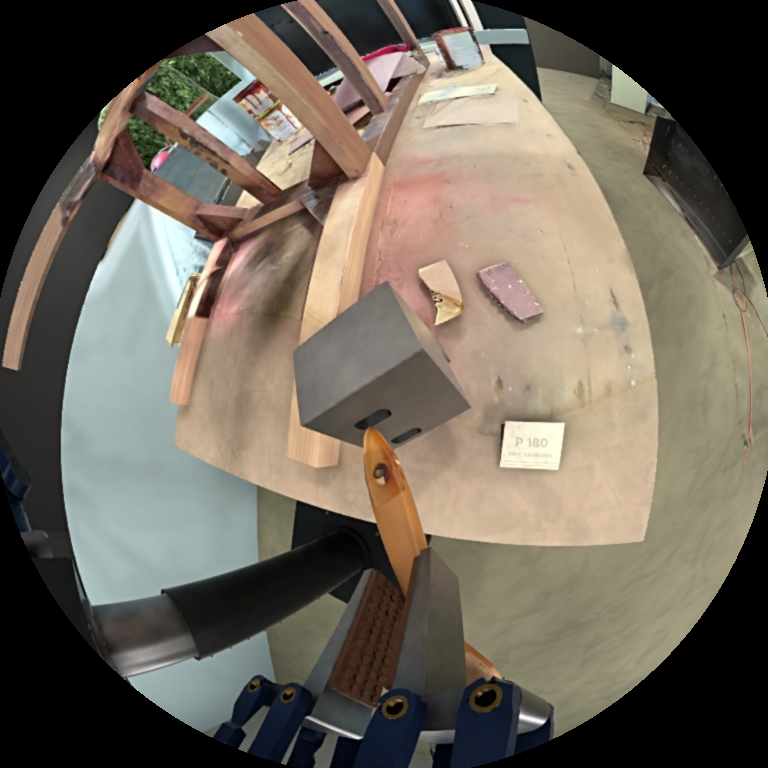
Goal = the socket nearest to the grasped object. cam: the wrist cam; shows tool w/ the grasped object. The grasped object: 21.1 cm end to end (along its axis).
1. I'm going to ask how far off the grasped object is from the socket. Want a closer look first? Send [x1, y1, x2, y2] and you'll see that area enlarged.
[250, 370, 440, 560]
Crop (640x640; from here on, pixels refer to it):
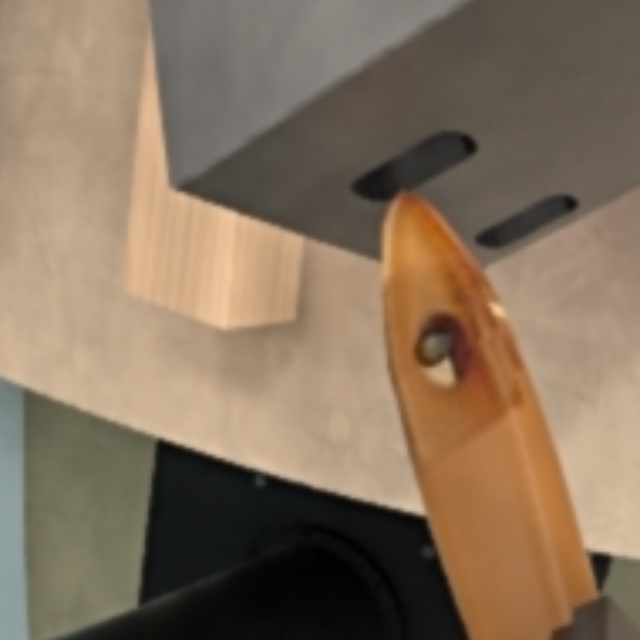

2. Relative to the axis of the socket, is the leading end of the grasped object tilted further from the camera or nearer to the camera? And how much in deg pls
Further, 12.9°

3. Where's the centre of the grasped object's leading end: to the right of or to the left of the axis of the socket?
Left

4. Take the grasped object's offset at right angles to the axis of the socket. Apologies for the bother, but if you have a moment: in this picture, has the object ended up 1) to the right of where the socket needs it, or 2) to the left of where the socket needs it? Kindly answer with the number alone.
2

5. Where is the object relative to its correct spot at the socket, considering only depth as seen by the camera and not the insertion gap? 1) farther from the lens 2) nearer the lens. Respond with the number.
2

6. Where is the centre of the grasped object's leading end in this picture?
(404,195)

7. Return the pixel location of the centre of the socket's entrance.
(414,168)

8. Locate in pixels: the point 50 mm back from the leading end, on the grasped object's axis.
(484,462)

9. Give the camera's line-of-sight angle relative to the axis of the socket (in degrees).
62.1°

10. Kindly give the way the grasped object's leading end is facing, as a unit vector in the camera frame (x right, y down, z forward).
[-0.25, -0.63, 0.73]

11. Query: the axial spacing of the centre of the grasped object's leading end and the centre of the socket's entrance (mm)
7.2 mm

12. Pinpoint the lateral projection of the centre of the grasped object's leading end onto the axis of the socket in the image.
(424,203)

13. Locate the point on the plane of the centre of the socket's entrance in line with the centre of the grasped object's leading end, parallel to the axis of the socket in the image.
(393,159)
